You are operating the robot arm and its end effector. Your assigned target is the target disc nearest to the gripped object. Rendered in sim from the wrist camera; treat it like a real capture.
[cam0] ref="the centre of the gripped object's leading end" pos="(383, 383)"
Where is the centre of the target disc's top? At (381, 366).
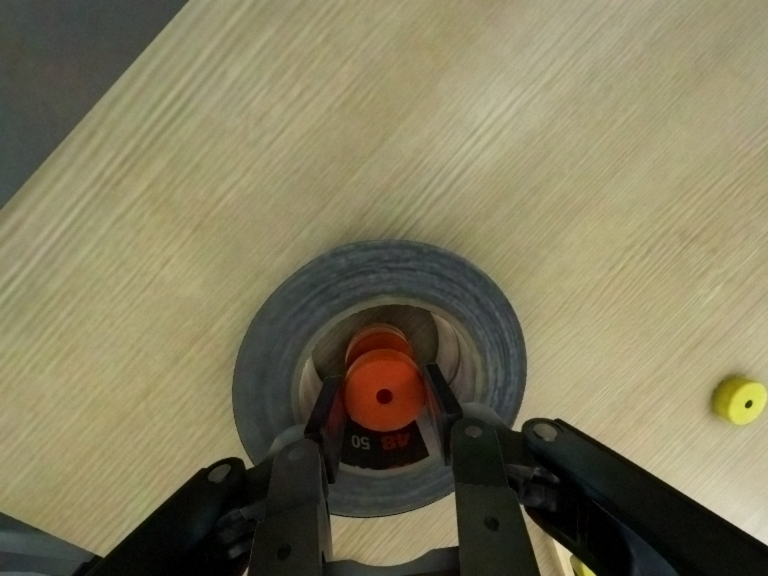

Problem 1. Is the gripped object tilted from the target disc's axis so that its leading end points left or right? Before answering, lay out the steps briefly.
Leading end at (383, 383)
10 mm back along its center line: (384, 396)
If it were straight, that would be at (387, 395)
The difference has a component of 3.0 px left
At about 2.26 px/mm, that's 3.0 / 2.26 = 1.3 mm
Its tail end leans asin(1.3 / 10) = 7° that way, so its leading end points right
Answer: Right
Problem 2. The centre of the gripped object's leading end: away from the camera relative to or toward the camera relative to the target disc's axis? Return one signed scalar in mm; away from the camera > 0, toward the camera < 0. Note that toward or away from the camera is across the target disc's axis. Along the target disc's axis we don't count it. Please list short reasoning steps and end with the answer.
Leading end at (383, 383), target disc at (381, 366)
Gap along the axis ≈ 11.9 mm
Pushed straight on, it lands at (380, 371)
Its miss has a component of 5.0 px away from the camera
Scale that way ≈ 1.74 px/mm
Offset = 5.0 / 1.74 = 2.9 mm
Answer: 2.9
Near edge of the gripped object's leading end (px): (373, 349)
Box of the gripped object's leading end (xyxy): [345, 347, 422, 417]
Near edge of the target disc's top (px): (371, 334)
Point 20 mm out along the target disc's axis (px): (387, 386)
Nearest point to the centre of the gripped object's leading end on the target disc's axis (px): (384, 377)
